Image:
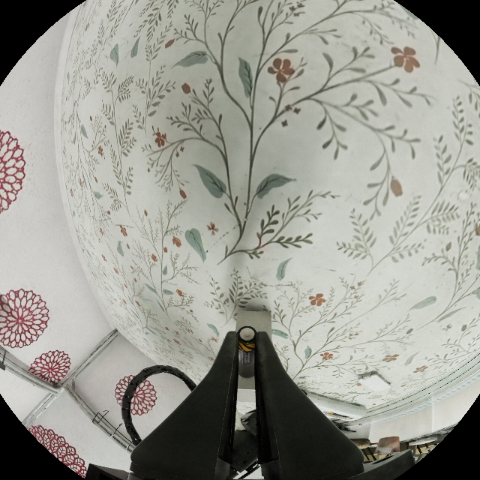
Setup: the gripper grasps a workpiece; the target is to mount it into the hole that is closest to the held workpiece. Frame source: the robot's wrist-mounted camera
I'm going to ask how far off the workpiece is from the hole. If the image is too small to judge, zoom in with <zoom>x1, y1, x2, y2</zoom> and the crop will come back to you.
<zoom>200, 310, 300, 410</zoom>
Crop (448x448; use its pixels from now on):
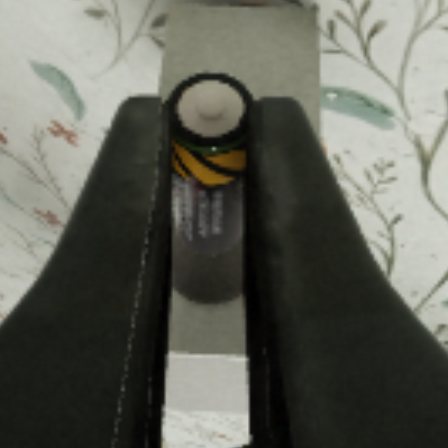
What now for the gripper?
Tilt the workpiece's back end 6° away from the camera, pivoting on its leading end. Then slide it straight in.
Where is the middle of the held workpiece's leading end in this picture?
(209, 226)
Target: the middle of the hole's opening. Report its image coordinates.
(210, 263)
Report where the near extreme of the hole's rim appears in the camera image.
(208, 304)
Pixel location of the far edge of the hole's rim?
(212, 224)
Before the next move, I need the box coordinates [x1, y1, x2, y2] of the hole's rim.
[163, 224, 257, 304]
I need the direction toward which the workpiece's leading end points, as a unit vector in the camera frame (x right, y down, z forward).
[0.03, 0.81, 0.59]
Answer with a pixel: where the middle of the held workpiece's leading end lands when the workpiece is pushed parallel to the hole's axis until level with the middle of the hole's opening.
(208, 263)
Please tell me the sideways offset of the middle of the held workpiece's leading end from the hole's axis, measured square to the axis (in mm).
0.4
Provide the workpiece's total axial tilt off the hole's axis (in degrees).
6
